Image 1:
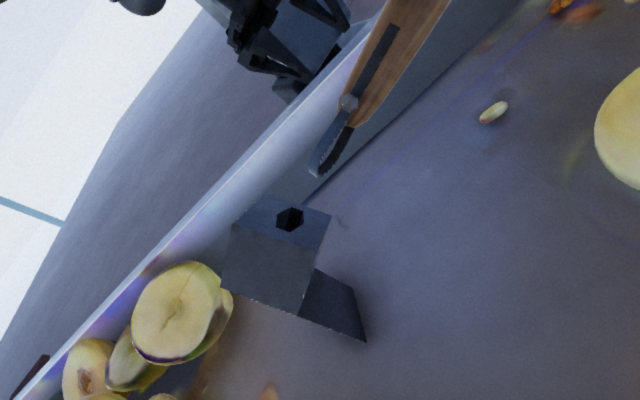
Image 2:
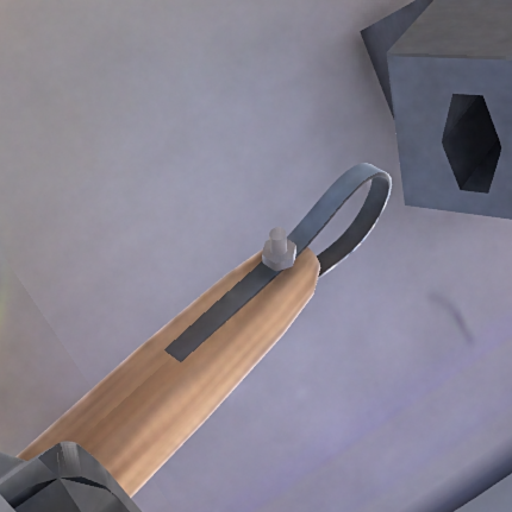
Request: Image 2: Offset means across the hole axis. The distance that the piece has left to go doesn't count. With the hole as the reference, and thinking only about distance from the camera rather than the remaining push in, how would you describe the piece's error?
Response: Closer to the camera than the target
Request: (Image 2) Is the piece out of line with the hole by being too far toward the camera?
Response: Yes
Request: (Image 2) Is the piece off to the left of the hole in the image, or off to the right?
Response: It's off to the left.
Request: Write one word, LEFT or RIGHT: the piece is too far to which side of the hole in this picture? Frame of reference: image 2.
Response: LEFT
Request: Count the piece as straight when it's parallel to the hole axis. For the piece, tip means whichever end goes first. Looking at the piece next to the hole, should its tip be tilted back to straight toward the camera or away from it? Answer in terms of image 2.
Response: Its tip should be tilted back away from the camera.
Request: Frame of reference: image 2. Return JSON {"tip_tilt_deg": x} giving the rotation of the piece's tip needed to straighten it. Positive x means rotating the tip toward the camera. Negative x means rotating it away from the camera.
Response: {"tip_tilt_deg": -14}
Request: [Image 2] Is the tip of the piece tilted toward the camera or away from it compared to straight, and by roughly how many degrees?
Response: Toward the camera, 14°
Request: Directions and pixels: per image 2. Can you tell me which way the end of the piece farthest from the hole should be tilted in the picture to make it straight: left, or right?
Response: Right
